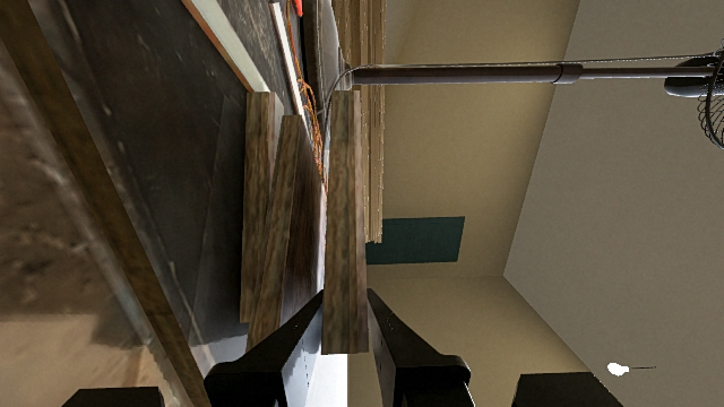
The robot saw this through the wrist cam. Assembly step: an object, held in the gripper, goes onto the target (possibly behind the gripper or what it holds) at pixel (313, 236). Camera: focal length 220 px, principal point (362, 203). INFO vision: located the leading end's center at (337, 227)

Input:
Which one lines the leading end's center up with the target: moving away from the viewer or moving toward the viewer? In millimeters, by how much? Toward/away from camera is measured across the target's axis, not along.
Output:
Hard to tell from this view: probably between 23.0 mm away and 52.0 mm away. I'd look again from closer, or from another side.
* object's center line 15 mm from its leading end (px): (350, 226)
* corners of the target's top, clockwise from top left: (302, 114), (326, 195), (321, 328), (276, 353)
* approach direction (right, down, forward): [-1.00, 0.03, -0.02]
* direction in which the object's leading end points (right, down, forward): [-1.00, 0.01, -0.03]
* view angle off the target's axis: 79°
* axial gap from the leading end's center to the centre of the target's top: 32.2 mm
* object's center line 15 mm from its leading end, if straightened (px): (350, 226)
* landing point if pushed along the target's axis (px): (308, 227)
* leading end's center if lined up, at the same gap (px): (339, 235)
